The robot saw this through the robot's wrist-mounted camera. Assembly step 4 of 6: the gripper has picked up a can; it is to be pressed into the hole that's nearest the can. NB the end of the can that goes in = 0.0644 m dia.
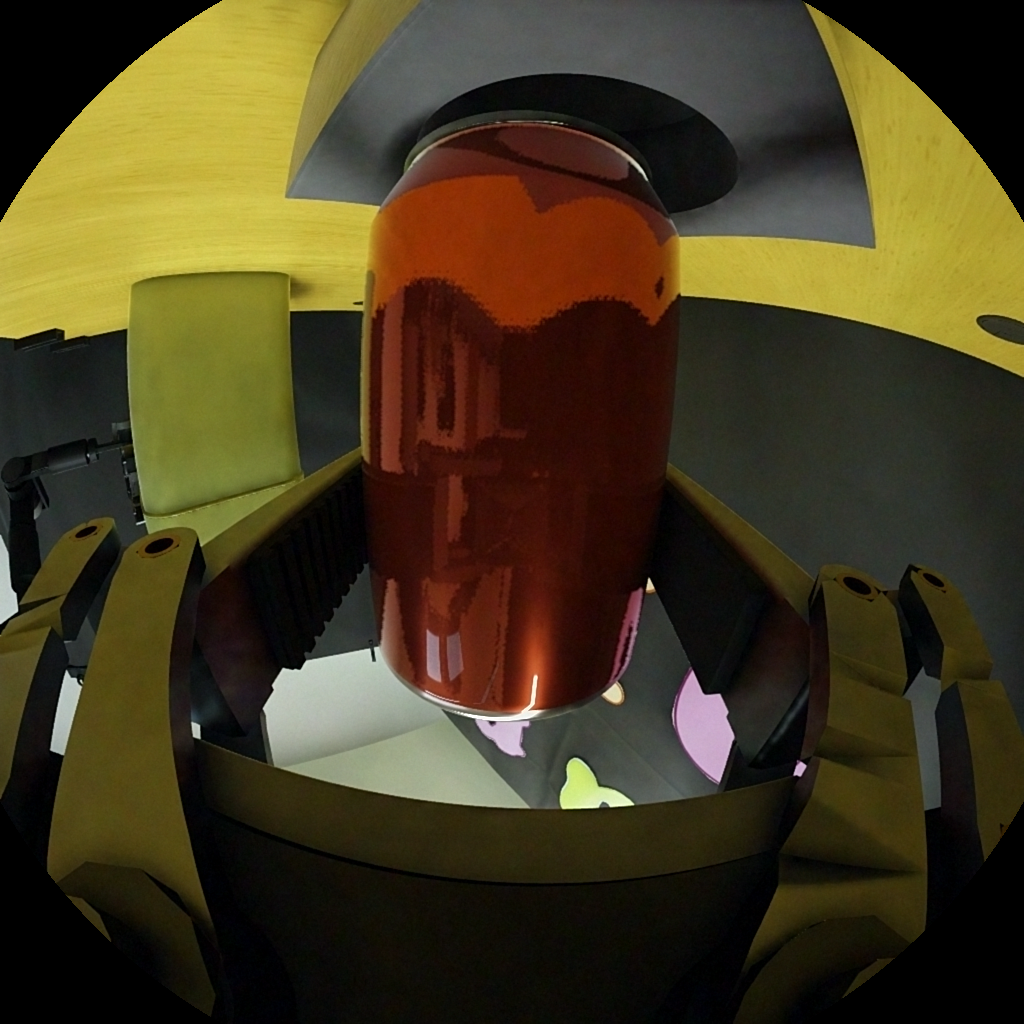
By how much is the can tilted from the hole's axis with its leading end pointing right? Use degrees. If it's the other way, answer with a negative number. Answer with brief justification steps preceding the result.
Leading end at (528, 178)
50 mm back along its center line: (517, 392)
If it were straight, that would be at (513, 391)
The difference has a component of 5.0 px right
At about 4.65 px/mm, that's 5.0 / 4.65 = 1.1 mm
Its rear end leans asin(1.1 / 50) = 1° that way, so its leading end points left
Final answer: -1
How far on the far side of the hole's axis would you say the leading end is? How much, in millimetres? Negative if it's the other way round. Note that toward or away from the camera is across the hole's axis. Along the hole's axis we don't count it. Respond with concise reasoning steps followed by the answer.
Leading end at (528, 178), hole at (577, 165)
Gap along the axis ≈ 3.0 mm
Pushed straight in, it lands at (528, 167)
Its miss has a component of 5.4 px away from the camera
Scale that way ≈ 1.86 px/mm
Offset = 5.4 / 1.86 = 2.9 mm
Final answer: 2.9
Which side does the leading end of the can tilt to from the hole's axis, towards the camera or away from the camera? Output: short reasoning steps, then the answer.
If it were straight, the can would be seen about 65° from end-on
It's seen about 61° from end-on
Its rear end leans 65 - 61 = 4° towards the camera, so its leading end points away from the camera
Final answer: Away
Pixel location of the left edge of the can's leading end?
(409, 182)
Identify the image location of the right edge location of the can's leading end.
(648, 190)
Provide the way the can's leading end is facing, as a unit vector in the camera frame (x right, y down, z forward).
[0.05, -0.95, -0.31]
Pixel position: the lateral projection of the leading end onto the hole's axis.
(577, 176)
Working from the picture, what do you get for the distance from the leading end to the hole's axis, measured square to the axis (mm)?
10.9 mm
